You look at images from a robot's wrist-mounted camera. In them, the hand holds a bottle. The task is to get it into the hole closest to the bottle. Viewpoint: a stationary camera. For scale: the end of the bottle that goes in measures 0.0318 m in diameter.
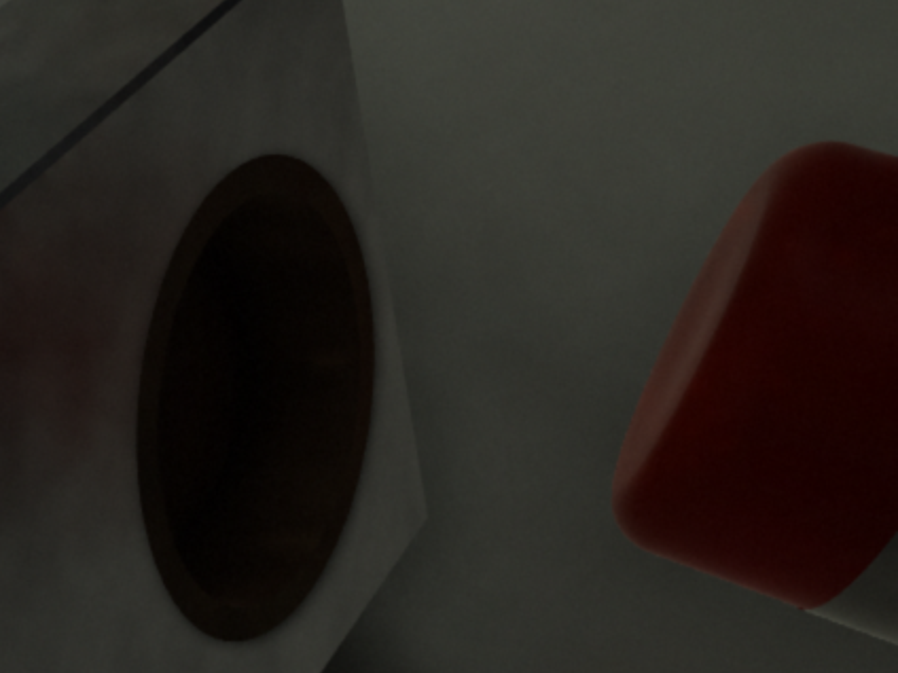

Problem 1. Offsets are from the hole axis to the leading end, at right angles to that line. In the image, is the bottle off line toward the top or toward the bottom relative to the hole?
Toward the top

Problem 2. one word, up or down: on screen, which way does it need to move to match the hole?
down

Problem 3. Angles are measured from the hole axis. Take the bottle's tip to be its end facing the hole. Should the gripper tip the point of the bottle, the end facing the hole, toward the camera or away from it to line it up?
Away from it

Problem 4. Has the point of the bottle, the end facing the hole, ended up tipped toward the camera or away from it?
Toward the camera

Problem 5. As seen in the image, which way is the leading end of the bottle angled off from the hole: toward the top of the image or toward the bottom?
top

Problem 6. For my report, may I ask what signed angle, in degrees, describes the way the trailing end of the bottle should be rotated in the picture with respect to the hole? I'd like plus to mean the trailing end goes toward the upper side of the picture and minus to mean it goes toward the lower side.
+17°

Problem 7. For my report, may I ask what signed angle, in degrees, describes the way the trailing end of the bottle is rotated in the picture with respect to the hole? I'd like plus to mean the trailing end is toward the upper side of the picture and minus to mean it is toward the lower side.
-17°

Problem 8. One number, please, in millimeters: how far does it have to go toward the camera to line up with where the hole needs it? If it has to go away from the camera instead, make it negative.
+12.8 mm

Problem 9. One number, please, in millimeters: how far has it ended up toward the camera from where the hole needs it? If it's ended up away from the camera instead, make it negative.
-12.8 mm

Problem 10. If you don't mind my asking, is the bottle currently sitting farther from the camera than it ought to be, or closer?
farther
